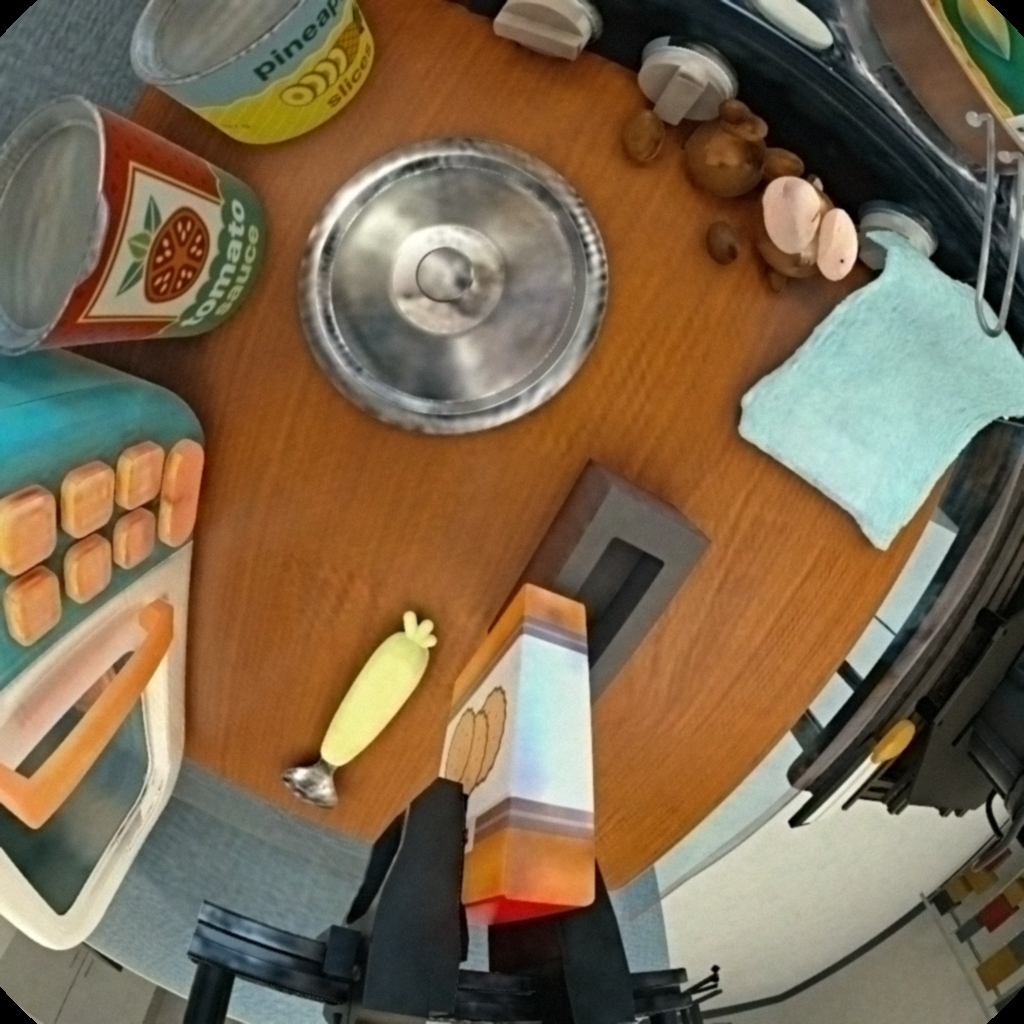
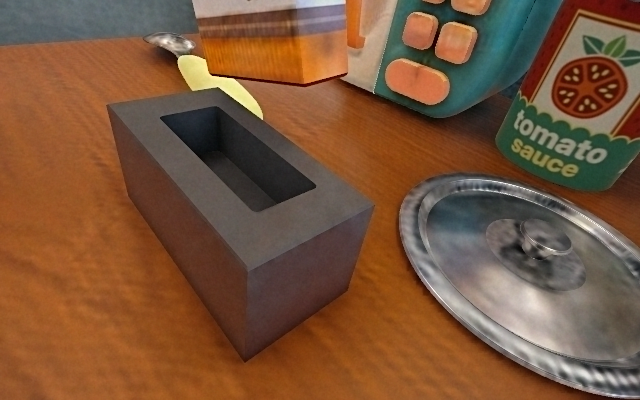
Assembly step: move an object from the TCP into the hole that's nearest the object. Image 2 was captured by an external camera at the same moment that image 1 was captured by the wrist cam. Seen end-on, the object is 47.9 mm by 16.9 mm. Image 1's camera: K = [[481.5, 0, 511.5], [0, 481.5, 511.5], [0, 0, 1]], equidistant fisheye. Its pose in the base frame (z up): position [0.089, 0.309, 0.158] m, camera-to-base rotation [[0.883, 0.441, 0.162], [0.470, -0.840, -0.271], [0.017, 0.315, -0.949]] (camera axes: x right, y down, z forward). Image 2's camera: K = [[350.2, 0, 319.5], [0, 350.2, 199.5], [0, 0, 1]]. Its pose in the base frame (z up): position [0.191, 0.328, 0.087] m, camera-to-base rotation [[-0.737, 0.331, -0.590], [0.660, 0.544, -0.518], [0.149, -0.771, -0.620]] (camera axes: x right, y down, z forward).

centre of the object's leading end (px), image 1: [514, 645]
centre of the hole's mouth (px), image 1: [595, 617]
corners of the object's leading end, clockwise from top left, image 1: [525, 578], [586, 602], [505, 696], [455, 679]
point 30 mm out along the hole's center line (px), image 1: [615, 678]
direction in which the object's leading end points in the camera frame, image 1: [0.07, -0.56, 0.82]
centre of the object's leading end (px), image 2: [272, 76]
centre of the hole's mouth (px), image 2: [232, 149]
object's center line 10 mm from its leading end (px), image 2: [266, 40]
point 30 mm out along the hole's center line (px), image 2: [231, 29]
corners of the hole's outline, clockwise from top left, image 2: [158, 116], [217, 105], [318, 186], [254, 213]
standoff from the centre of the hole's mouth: 13 mm
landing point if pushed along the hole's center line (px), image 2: [269, 114]
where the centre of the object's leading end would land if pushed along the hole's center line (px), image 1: [513, 622]
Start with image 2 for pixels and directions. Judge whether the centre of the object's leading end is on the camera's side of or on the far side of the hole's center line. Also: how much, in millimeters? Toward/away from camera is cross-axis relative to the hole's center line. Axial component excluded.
22 mm to the far side
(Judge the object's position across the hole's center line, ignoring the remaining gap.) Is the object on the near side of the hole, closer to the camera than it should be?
No
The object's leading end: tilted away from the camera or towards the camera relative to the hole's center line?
towards
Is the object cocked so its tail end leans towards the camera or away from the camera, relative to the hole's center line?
away
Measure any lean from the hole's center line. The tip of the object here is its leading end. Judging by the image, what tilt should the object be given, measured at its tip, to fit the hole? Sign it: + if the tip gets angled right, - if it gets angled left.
-12°
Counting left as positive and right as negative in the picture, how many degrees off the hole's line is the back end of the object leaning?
12°
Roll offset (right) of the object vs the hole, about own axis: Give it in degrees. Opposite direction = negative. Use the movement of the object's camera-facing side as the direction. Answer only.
2
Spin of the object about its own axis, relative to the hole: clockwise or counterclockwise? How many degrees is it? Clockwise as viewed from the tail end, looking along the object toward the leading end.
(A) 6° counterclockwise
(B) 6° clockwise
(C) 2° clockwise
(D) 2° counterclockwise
D
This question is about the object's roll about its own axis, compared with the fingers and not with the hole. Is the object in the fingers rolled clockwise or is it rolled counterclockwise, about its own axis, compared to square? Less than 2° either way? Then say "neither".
counterclockwise
